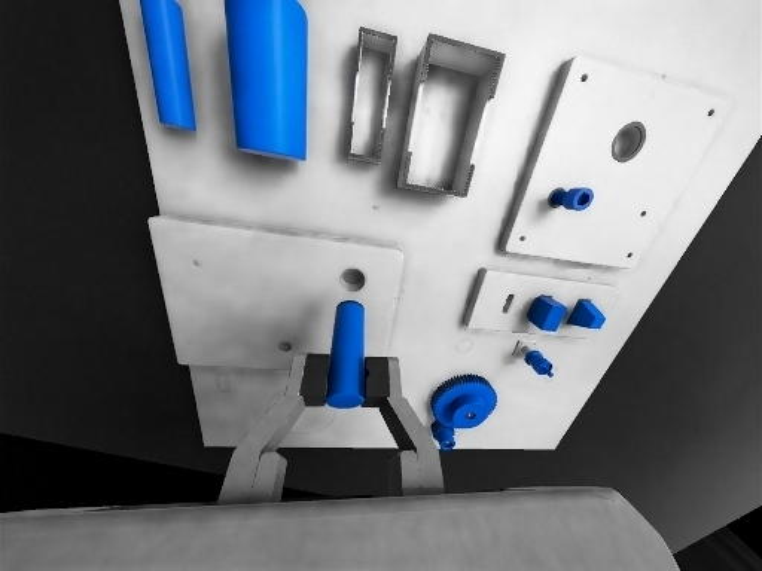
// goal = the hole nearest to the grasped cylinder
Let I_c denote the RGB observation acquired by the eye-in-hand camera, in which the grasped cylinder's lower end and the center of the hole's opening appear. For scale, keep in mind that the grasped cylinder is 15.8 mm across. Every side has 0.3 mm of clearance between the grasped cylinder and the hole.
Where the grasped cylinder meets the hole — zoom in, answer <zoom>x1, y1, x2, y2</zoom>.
<zoom>260, 240, 480, 460</zoom>
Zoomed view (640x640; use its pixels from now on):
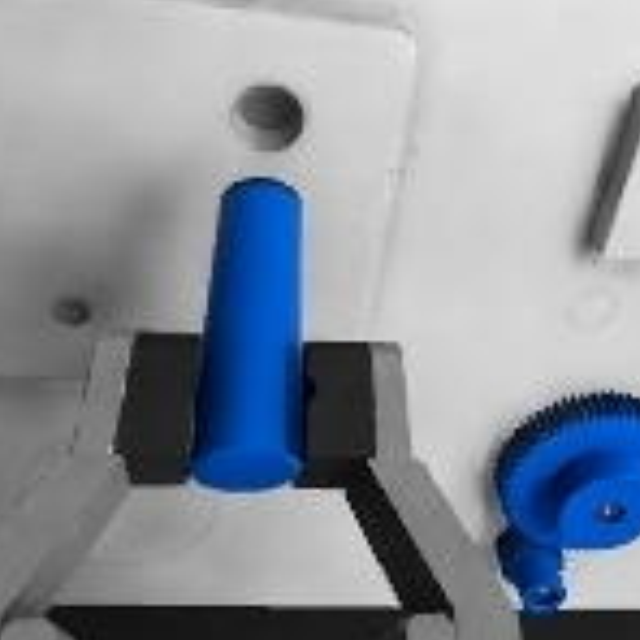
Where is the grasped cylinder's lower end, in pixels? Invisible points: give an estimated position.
(261, 203)
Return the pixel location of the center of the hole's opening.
(267, 119)
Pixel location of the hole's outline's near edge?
(269, 85)
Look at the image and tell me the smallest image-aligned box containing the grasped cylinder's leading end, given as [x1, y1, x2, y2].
[219, 175, 302, 228]
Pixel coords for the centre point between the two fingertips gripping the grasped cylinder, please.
(252, 342)
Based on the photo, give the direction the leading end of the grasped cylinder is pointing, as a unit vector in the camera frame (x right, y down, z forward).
[-0.05, -0.69, 0.72]
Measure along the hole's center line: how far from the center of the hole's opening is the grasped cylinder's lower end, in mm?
Unclear at this size: about 18 to 35 mm. A closer look would settle it.
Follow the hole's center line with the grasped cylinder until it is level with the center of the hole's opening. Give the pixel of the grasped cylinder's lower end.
(265, 138)
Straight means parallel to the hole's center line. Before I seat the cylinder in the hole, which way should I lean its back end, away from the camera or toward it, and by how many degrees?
Toward the camera, by 21 degrees.
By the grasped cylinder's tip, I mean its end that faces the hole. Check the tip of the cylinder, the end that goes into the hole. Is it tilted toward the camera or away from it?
Toward the camera
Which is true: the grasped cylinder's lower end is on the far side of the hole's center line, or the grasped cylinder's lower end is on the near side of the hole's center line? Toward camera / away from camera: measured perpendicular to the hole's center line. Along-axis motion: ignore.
Far side
